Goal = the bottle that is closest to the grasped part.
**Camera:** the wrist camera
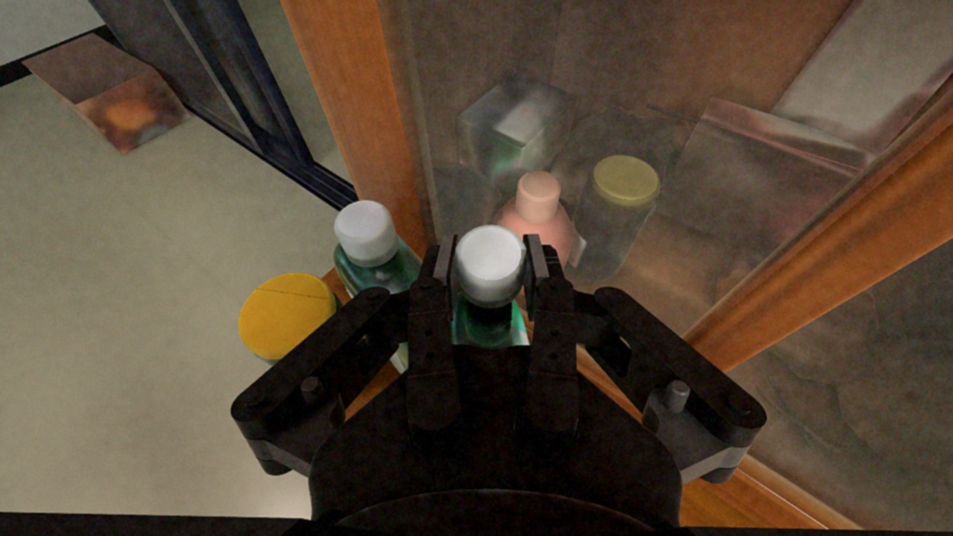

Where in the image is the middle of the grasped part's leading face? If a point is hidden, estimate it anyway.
(490, 277)
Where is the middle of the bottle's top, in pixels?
(488, 306)
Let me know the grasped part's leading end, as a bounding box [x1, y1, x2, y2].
[457, 248, 523, 308]
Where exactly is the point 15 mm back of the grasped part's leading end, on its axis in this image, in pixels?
(490, 262)
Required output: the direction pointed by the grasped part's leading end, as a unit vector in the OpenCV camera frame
[0.02, 0.45, 0.90]
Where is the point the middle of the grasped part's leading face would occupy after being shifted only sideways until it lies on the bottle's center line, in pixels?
(488, 300)
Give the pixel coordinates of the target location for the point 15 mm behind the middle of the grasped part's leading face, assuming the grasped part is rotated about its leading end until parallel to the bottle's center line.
(490, 259)
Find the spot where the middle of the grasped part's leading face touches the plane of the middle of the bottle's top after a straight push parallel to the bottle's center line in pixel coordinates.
(490, 284)
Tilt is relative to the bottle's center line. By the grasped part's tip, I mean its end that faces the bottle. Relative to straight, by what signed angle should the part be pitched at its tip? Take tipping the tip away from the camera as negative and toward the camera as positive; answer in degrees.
+6°
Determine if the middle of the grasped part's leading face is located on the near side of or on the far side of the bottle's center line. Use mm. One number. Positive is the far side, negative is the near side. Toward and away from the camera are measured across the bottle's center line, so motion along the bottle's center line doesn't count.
12.1
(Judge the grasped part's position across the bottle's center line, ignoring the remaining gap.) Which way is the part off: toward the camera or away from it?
Away from the camera, 12.1 mm.
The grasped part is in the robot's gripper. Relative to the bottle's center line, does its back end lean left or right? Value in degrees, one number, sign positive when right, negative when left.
0
